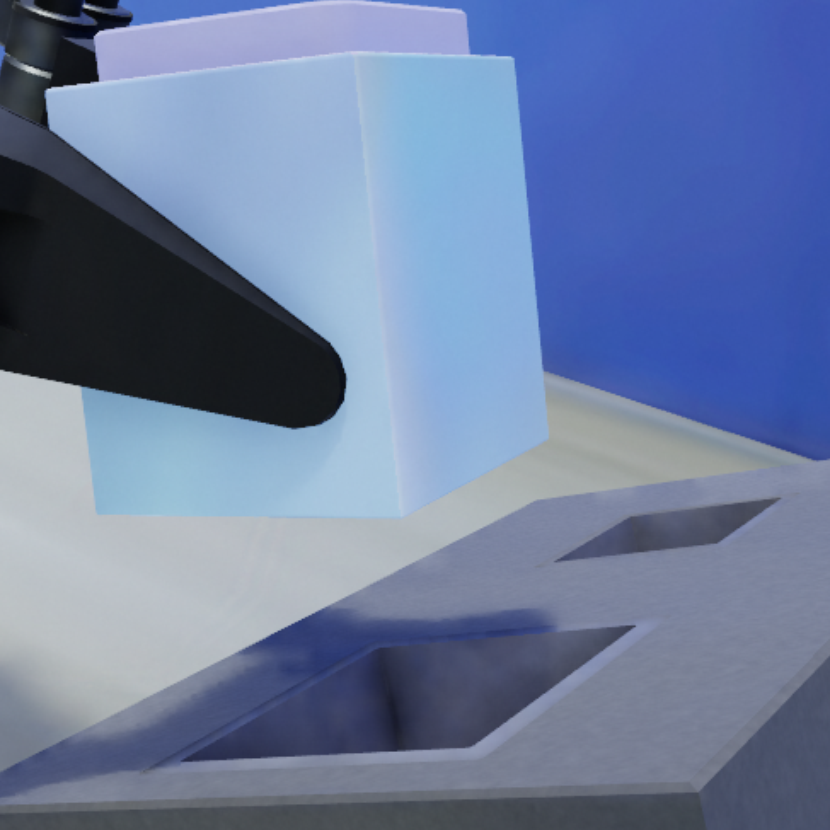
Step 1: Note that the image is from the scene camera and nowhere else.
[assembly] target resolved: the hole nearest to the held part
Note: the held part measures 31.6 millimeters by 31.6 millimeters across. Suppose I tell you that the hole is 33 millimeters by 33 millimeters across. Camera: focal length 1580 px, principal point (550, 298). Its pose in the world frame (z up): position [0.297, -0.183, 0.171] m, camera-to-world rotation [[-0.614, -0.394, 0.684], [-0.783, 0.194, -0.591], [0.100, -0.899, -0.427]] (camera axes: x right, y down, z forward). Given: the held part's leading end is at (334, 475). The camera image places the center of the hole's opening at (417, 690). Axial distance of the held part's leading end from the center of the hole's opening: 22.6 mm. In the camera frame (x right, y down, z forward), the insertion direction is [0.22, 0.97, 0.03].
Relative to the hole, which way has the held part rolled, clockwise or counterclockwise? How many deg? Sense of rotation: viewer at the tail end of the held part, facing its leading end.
5 deg counterclockwise
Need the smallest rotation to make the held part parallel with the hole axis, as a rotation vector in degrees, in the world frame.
[-3, 8, 2]
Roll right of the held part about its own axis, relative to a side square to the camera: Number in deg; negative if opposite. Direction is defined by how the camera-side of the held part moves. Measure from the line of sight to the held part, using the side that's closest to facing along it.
-32
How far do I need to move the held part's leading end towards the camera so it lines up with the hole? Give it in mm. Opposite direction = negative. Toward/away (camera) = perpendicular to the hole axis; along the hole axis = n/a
-2.3
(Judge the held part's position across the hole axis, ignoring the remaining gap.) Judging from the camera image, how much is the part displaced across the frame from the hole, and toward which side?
3.1 mm toward the left
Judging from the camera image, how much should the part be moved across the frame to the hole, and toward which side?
3.1 mm toward the right
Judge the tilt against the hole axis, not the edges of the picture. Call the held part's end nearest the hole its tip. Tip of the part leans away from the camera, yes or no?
Yes
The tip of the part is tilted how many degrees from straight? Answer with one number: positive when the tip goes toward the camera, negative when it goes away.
-5°
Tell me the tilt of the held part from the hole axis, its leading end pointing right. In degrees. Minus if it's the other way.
-7
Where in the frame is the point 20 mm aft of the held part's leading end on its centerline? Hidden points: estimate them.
(312, 267)
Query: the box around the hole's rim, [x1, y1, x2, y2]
[178, 624, 638, 762]
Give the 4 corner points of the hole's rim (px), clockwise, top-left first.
(178, 762), (377, 647), (638, 624), (471, 747)
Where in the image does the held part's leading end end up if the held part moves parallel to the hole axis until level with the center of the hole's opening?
(387, 704)
